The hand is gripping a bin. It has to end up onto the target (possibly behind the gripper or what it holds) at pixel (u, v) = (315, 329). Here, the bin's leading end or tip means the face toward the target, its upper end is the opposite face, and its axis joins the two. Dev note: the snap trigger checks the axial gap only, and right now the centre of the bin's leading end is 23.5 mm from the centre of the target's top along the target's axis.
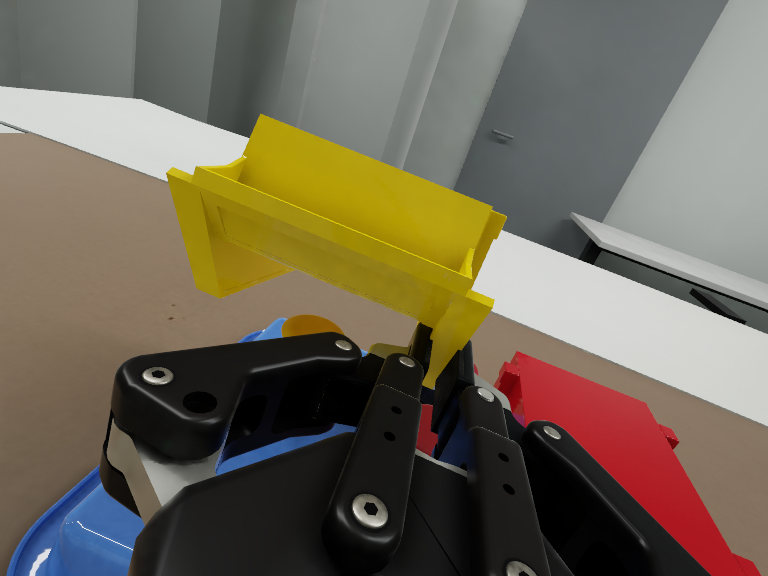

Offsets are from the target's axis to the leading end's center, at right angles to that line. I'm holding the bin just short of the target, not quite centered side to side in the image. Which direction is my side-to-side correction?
Leftward.
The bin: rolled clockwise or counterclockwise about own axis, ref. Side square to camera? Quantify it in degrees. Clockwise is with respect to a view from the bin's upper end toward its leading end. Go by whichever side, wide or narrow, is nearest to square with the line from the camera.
7.1° clockwise
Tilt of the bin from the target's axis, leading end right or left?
Left
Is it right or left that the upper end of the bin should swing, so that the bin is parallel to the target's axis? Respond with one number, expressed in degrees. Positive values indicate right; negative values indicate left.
-3.7
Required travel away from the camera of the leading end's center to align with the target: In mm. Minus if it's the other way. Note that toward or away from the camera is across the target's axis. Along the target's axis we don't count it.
0
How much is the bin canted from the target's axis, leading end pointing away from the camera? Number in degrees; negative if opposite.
-11.9
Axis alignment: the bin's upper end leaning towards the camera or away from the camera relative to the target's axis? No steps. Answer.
Away
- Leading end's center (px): (347, 303)
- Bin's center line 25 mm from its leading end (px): (362, 264)
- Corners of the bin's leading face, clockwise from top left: (194, 289), (302, 256), (434, 312), (432, 390)
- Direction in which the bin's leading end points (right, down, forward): [-0.37, 0.91, 0.21]
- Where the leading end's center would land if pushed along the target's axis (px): (337, 335)
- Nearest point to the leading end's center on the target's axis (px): (324, 296)
